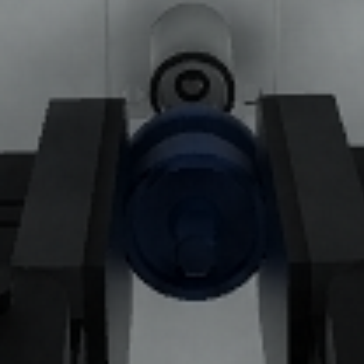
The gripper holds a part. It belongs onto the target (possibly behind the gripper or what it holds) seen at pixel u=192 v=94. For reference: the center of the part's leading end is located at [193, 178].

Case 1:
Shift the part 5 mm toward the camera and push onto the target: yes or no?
No. Tilt the part's tail end 8° away from the camera, pivoting on its leading end. Then make that move, and slide it straight on.

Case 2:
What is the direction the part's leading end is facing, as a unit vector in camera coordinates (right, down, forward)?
[-0.02, -0.21, 0.98]

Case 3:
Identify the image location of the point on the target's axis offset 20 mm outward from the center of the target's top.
[194, 179]

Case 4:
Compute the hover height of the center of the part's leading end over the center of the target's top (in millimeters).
8 mm

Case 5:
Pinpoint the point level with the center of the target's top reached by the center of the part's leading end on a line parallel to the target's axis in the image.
[192, 145]

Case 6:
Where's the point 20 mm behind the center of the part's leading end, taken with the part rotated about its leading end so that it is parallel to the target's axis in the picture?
[196, 278]
